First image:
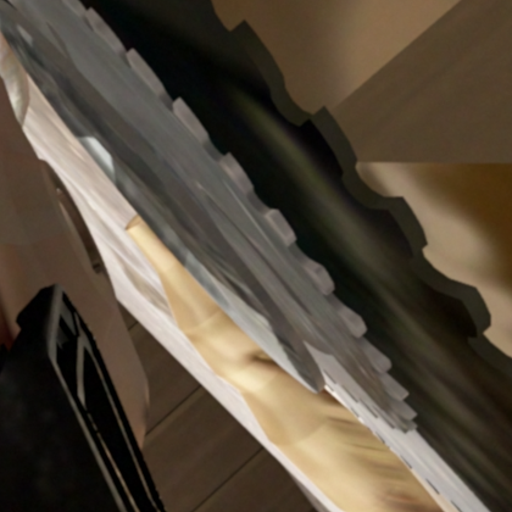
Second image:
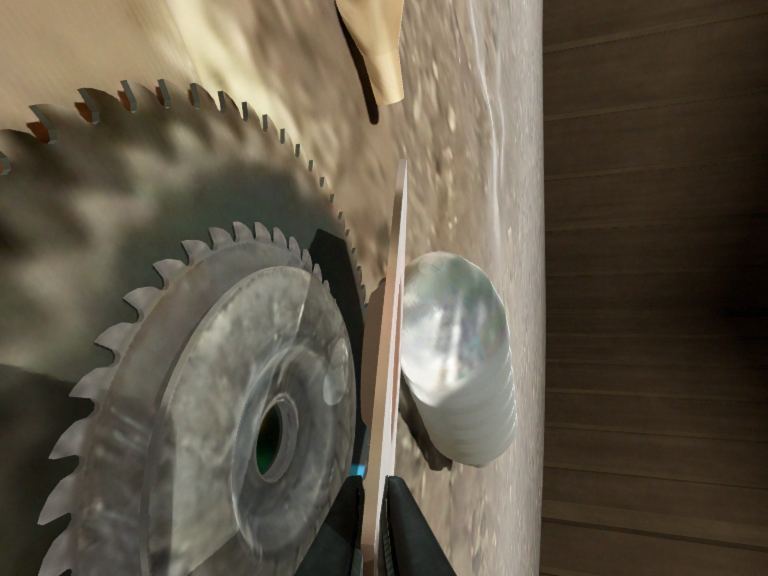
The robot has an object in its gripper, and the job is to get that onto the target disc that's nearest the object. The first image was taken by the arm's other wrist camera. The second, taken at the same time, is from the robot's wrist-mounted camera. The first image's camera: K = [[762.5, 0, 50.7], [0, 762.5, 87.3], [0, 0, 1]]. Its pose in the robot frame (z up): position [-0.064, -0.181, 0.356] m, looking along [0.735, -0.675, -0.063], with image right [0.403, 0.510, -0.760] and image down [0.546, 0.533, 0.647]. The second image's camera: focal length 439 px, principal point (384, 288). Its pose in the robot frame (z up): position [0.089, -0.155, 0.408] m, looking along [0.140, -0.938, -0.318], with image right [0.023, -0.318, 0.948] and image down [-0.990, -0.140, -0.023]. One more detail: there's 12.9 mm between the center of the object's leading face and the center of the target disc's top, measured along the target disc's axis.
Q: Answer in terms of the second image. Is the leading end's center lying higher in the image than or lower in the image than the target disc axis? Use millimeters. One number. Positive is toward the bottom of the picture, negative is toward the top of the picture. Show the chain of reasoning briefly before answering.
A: Leading end at (368, 355), target disc at (293, 431)
Gap along the axis ≈ 12.9 mm
Pushed straight on, it lands at (329, 354)
Its miss has a component of 78.4 px toward the top of the picture
Scale that way ≈ 3.62 px/mm
Offset = 78.4 / 3.62 = 21.7 mm
Final answer: -21.7

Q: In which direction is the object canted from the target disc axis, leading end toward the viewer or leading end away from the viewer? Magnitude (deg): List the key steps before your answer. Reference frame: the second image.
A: If it were straight, the object would be seen about 70° from end-on
It's seen about 85° from end-on
Its tail end leans 85 - 70 = 15° away from the viewer, so its leading end points toward the viewer
Final answer: Toward, 15°

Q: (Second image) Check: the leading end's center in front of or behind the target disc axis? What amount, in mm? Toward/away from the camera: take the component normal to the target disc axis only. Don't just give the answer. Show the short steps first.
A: The second image: leading end at (368, 355), target disc at (293, 431)
The first image: leading end at (79, 232), target disc at (145, 215)
Let g be the gap along the axis, d the offset away from the second image's camera, and s the offset downward in the second image
s ≈ -21.7 mm
In the second image it looks 18.8 mm out along the axis: 0.87 g + 0.48 d + 0.05 s = 18.8
In the first image it looks -7.0 mm across the axis (down is positive): -0.91 d - 0.42 s = -7.0
Solving: g = 13.1 mm, d = 17.7 mm
Final answer: Behind, 17.7 mm

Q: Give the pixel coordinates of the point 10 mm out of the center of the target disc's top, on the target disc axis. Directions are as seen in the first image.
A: (107, 249)

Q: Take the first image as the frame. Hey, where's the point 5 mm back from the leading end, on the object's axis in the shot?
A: (60, 241)

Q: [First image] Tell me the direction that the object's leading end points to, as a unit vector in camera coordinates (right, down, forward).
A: [0.88, -0.46, -0.09]

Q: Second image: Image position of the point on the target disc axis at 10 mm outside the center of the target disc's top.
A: (328, 434)

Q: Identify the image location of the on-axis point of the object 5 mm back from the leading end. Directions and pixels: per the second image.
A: (385, 356)

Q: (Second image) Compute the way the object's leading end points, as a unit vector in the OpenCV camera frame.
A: [-1.00, -0.05, 0.07]

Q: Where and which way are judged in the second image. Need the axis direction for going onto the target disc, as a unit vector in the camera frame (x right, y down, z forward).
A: [-0.95, 0.02, 0.32]

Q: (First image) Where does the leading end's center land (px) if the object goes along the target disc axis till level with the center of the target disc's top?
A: (121, 196)

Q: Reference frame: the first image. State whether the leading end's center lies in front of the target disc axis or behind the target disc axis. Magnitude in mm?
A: Behind, 27.3 mm

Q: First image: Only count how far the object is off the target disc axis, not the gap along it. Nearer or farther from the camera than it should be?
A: farther
